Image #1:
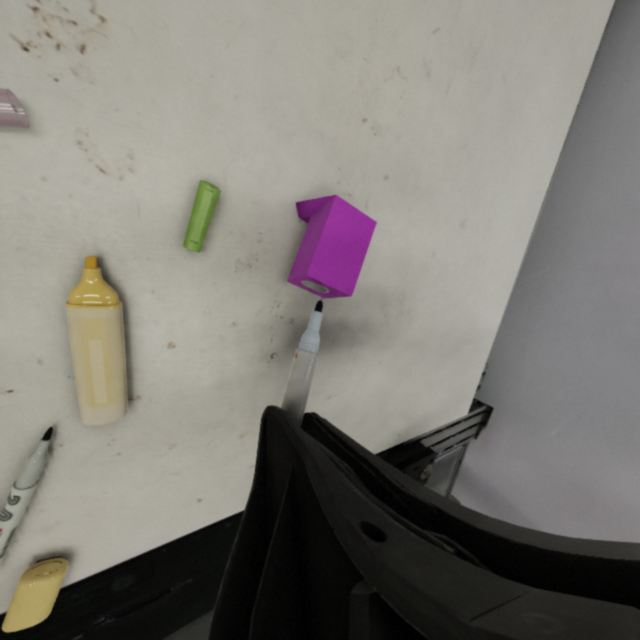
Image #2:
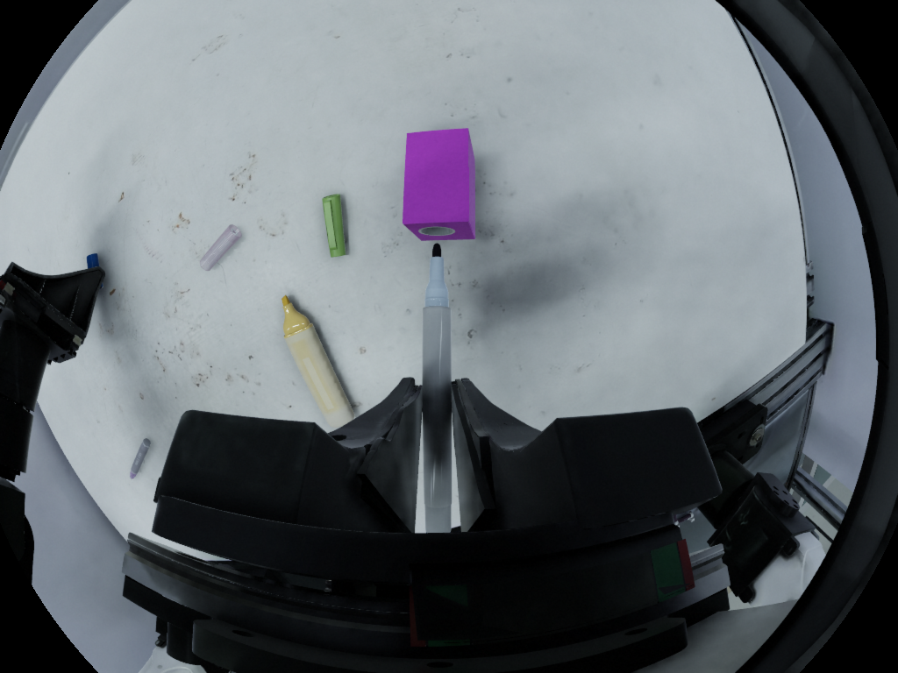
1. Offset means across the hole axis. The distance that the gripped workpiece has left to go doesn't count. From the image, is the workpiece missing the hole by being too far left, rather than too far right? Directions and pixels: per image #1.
No

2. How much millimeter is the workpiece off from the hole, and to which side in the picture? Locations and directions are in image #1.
6 mm to the right

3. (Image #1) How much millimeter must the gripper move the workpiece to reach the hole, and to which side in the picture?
6 mm to the left

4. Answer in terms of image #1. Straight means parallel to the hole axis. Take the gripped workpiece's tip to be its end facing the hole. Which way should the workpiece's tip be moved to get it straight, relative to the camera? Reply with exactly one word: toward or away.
toward

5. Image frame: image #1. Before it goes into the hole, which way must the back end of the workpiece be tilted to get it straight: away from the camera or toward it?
The back end must be tilted 6° away from the camera.

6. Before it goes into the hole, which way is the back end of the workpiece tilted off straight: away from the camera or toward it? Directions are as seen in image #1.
The back end is tilted 6° toward the camera.

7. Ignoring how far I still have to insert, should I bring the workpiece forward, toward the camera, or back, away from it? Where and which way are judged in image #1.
I should bring it back.

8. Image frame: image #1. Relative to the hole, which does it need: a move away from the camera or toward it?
away

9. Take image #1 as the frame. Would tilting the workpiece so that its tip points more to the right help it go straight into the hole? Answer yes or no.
yes

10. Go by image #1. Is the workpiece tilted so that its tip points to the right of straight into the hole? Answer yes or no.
no
